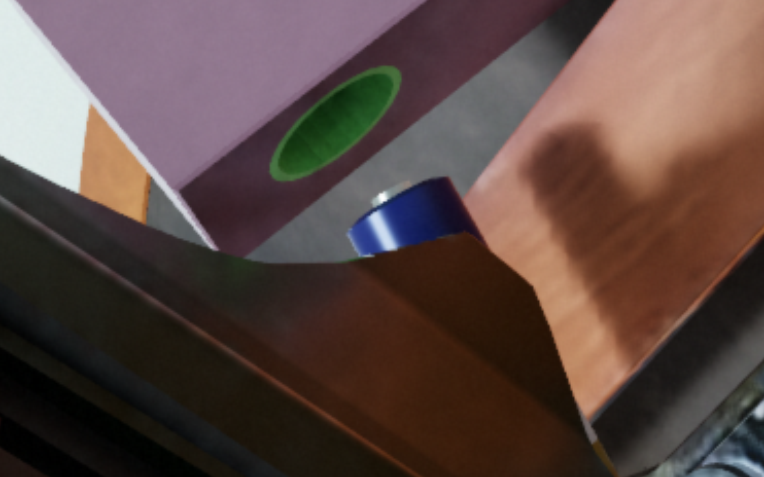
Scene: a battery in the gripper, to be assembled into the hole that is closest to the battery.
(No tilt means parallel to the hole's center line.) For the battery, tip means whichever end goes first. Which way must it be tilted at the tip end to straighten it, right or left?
left
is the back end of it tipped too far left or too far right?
left
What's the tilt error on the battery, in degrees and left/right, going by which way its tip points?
12° right
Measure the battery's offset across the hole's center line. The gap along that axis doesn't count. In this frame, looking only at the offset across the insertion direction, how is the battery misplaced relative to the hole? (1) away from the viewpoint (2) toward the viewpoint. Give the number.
1
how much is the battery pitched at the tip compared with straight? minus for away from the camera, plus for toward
+11°
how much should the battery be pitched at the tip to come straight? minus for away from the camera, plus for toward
-11°
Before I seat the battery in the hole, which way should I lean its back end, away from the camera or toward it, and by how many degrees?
Toward the camera, by 11 degrees.
